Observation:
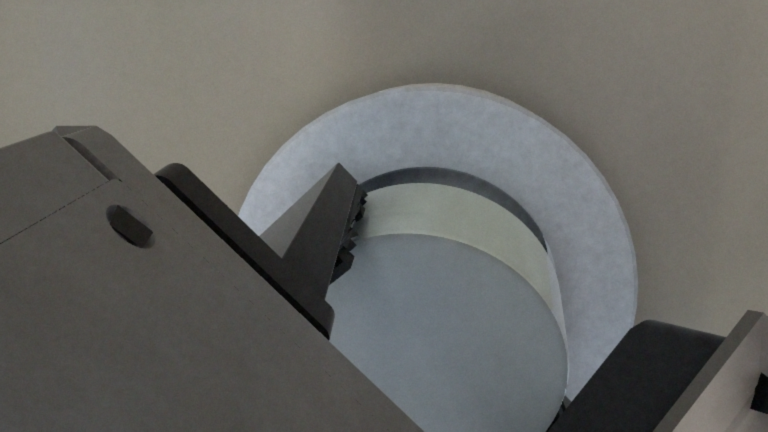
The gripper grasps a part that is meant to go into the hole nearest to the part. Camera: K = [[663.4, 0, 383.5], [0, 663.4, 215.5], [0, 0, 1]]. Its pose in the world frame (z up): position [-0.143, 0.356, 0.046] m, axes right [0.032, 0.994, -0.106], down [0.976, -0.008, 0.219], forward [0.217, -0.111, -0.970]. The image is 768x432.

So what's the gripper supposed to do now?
Tilt the part's rear end 11° nearer to the camera, pivoting on its leading end. Then guide it straight in.

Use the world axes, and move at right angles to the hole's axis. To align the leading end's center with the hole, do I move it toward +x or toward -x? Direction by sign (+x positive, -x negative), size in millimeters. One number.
-0.1

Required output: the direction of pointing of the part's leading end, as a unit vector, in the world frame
[-0.19, 0.05, -0.98]

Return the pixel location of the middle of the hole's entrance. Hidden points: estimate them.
(426, 294)

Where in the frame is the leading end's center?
(424, 305)

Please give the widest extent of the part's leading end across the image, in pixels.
265 px

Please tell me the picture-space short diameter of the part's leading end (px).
226 px

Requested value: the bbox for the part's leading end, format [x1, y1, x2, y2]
[296, 182, 560, 411]

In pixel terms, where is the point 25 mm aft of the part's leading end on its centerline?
(414, 362)

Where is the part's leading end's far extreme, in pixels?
(411, 409)

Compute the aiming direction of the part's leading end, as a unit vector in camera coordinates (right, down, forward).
[0.15, -0.40, 0.90]

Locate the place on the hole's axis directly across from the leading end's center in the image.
(424, 305)

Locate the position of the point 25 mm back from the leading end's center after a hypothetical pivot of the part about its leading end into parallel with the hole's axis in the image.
(419, 344)

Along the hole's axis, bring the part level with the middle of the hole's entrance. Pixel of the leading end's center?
(426, 295)

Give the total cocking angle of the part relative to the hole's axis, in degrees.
11°
